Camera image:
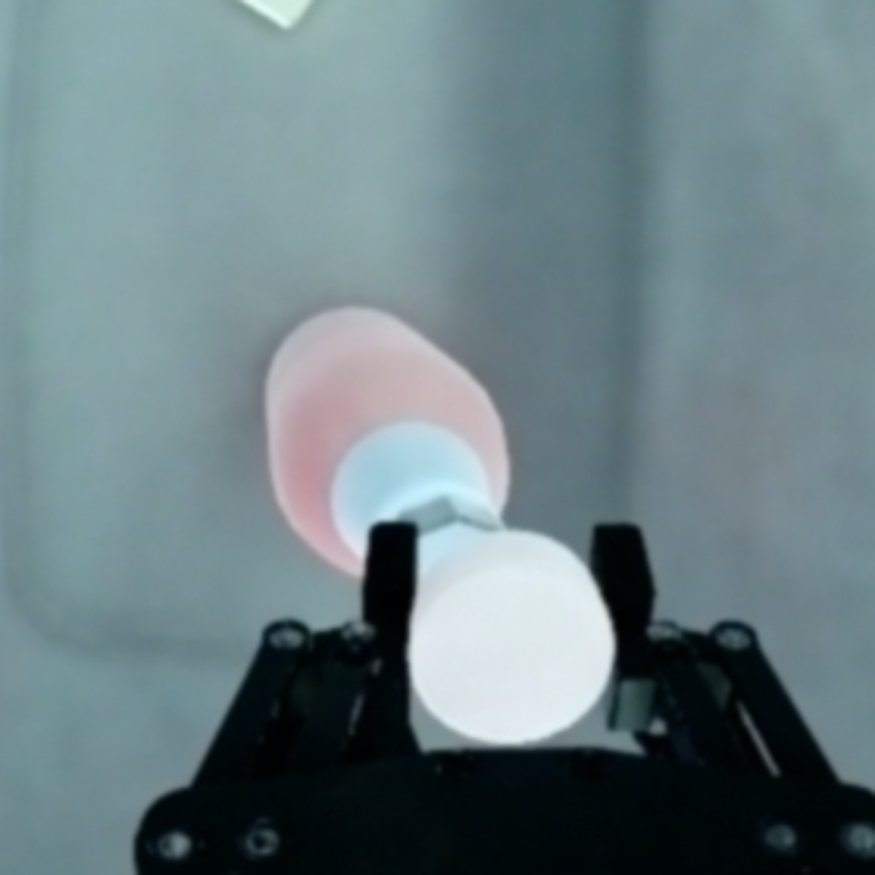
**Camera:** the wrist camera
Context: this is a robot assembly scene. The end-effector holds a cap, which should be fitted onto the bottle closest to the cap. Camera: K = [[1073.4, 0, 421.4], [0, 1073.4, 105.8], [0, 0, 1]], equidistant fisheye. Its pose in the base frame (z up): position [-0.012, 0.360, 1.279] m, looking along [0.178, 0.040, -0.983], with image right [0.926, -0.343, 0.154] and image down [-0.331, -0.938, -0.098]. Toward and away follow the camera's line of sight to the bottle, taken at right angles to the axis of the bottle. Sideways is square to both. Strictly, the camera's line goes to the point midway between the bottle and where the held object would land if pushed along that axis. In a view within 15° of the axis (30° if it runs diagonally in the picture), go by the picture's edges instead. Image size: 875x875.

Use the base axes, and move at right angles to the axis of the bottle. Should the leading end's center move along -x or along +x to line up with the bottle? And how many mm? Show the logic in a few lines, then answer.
Move right ≈ -3.8 mm, along [0.99, 0.15, 0.00]
Move farther from the camera ≈ -1.3 mm, along [0.15, -0.99, 0.00]
x: -3.8 × 0.99 + -1.3 × 0.15 = -4.0 mm
Answer: -x, 4.0 mm

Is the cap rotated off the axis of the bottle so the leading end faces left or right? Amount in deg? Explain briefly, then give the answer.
Leading end at [506, 618]
10 mm back along its center line: [510, 641]
If it were straight, that would be at [521, 641]
The difference has a component of 10.0 px left
At about 6.71 px/mm, that's 10.0 / 6.71 = 1.5 mm
Its rear end leans asin(1.5 / 10) = 9° that way, so its leading end points right
Answer: Right, 9 deg

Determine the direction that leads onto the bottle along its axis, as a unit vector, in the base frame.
[0.00, 0.00, -1.00]

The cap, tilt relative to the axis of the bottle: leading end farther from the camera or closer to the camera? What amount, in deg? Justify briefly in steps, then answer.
Leading end at [506, 618]
10 mm back along its center line: [510, 641]
If it were straight, that would be at [521, 641]
The difference has a component of 5.7 px closer to the camera
At about 5.81 px/mm, that's 5.7 / 5.81 = 1.0 mm
Its rear end leans asin(1.0 / 10) = 6° that way, so its leading end points farther from the camera
Answer: Farther, 6 deg

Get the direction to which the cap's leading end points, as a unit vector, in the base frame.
[0.16, -0.07, -0.98]
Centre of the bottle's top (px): [455, 579]
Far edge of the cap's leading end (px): [550, 690]
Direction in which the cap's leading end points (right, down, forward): [0.02, 0.11, 0.99]
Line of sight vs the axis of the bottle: 22 deg
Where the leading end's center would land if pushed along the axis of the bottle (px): [477, 574]
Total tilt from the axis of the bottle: 10 deg
